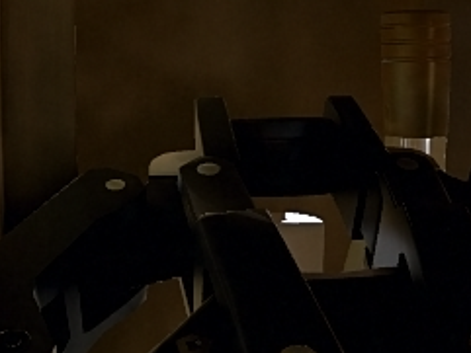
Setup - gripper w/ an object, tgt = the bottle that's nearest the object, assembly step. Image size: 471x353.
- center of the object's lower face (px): (278, 193)
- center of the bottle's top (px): (276, 224)
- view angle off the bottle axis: 75°
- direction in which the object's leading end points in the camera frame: [0.00, 0.99, -0.14]
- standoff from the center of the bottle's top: 8.2 mm
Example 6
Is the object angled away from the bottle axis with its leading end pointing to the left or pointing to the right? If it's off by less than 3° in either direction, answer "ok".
ok
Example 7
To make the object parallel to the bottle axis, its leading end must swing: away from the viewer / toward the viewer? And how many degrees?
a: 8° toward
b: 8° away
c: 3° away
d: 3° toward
b
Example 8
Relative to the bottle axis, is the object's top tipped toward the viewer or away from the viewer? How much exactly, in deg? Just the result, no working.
8° away
